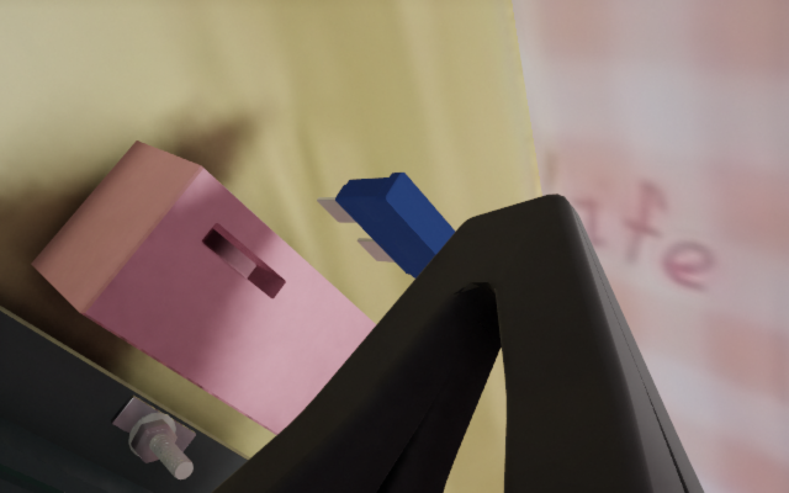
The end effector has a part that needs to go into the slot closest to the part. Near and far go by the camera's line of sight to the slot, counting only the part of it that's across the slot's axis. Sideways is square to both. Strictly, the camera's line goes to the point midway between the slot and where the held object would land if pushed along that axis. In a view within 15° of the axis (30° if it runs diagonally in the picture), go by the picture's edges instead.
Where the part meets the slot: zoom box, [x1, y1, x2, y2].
[150, 0, 540, 390]
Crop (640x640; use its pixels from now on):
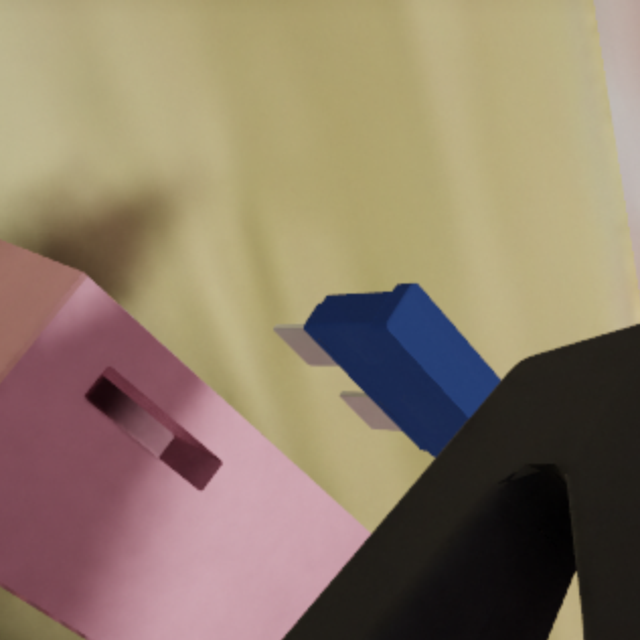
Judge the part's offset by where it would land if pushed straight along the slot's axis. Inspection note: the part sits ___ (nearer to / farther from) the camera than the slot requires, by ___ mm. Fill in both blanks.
Nearer to, 4.9 mm
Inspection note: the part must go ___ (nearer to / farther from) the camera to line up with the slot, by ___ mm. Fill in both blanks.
Farther from, 4.9 mm
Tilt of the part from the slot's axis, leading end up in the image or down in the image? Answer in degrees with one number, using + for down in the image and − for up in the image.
+11.8
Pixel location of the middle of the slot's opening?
[157, 431]
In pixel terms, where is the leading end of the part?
[325, 378]
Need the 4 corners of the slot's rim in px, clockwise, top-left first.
[108, 364], [223, 462], [201, 492], [83, 396]
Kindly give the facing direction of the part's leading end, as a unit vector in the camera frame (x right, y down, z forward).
[-0.66, -0.04, 0.75]
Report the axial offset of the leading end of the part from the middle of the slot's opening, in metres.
0.0273
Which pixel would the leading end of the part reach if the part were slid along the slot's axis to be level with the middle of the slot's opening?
[169, 315]
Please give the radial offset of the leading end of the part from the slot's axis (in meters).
0.0124
